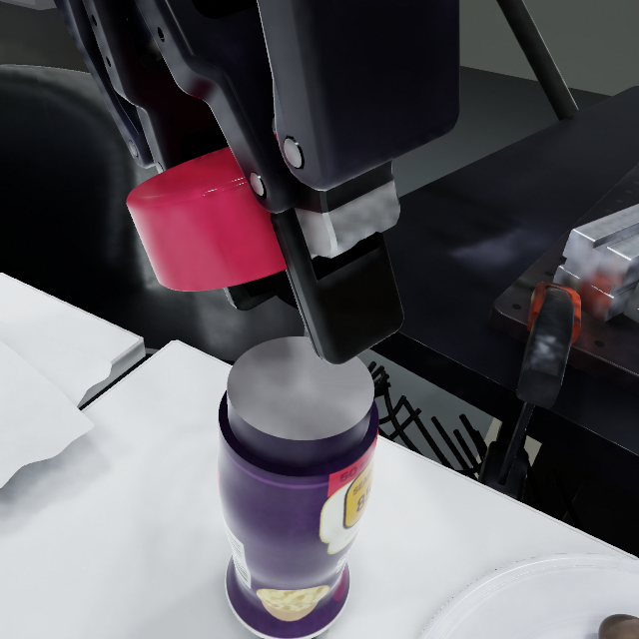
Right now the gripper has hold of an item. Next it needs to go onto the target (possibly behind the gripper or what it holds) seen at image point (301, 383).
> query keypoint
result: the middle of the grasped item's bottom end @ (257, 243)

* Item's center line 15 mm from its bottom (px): (236, 184)
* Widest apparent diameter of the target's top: 148 px
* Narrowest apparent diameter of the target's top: 103 px
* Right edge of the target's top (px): (374, 385)
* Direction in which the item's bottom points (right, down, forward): [0.27, 0.86, 0.43]
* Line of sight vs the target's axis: 46°
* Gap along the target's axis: 43.1 mm
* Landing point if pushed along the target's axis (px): (256, 372)
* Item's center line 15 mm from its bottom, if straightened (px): (257, 186)

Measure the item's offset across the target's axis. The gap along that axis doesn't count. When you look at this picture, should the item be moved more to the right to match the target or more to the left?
right

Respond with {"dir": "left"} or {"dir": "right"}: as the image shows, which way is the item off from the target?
{"dir": "left"}

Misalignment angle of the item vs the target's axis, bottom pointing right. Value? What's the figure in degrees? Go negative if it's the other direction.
+19

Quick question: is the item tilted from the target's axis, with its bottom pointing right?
Yes

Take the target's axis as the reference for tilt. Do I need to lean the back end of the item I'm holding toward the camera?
Yes.

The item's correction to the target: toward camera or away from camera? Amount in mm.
Toward camera, 3.9 mm.

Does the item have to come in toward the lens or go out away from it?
in
